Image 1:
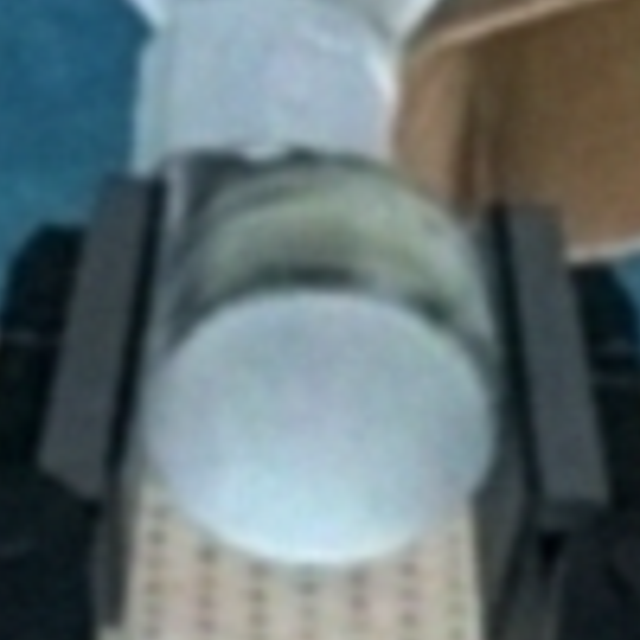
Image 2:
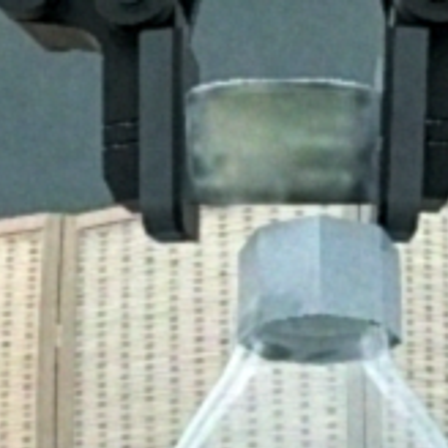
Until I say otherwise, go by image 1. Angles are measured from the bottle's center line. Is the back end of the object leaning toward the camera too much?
Yes
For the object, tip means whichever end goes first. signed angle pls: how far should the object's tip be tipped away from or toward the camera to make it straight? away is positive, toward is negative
-33°
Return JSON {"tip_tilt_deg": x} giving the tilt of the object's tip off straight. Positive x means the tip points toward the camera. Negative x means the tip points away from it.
{"tip_tilt_deg": -33}
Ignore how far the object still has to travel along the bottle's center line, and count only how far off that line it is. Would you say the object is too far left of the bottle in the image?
No
